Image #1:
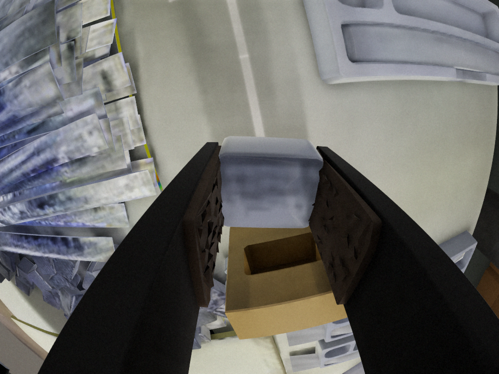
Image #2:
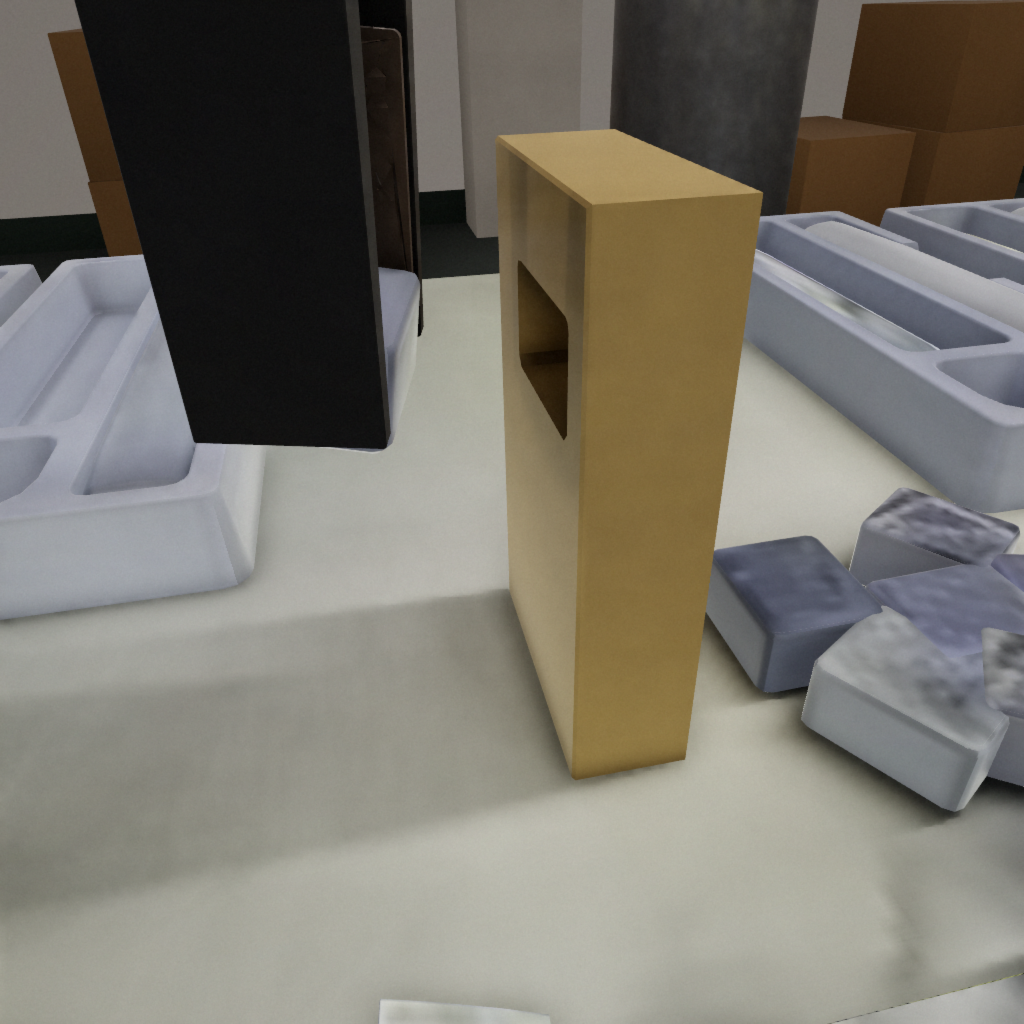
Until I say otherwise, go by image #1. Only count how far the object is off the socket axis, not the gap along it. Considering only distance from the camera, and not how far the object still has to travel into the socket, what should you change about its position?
Move it farther from the camera
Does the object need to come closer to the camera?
No.
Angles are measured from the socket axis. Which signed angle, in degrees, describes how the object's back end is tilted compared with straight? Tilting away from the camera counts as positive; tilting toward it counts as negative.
-8.2°
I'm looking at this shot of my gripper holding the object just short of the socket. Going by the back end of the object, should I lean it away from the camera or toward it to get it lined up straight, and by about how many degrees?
Away from the camera, 8.2°
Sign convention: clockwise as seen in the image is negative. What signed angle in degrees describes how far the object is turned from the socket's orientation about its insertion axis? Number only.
-3.5
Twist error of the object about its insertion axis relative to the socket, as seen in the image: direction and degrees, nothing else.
clockwise 3.5°
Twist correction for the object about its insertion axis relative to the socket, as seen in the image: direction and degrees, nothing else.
counterclockwise 3.5°
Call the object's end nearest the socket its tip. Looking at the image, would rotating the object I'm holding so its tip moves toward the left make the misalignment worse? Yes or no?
Yes
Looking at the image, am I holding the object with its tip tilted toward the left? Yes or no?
Yes
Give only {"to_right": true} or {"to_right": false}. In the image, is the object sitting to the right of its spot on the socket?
{"to_right": false}
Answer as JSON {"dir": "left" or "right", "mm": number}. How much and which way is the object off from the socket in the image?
{"dir": "left", "mm": 4.2}
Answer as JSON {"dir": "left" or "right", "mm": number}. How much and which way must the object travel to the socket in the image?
{"dir": "right", "mm": 4.2}
